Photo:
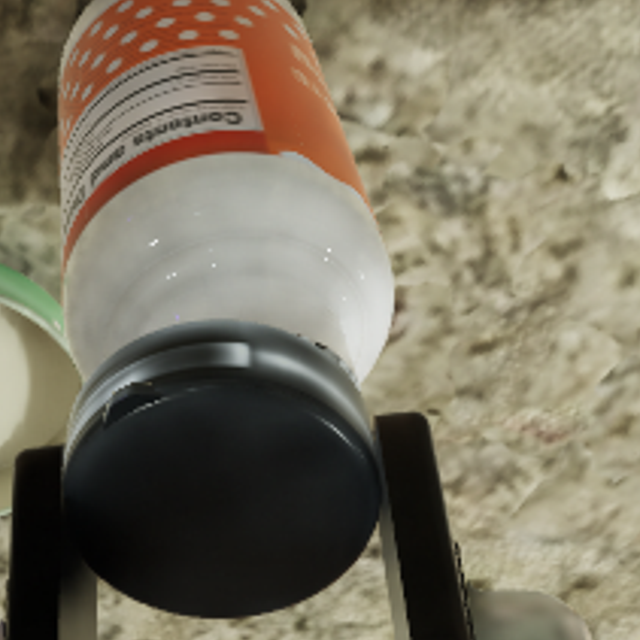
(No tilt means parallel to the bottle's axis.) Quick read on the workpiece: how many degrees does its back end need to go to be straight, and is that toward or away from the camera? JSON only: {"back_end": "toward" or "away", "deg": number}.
{"back_end": "away", "deg": 5}
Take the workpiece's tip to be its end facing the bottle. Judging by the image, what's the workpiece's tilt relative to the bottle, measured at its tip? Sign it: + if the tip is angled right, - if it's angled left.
4°
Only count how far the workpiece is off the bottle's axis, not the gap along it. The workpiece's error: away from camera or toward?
Toward the camera.
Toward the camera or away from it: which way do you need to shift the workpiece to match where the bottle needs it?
Away
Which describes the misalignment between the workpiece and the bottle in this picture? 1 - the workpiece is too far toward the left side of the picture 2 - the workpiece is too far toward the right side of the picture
1
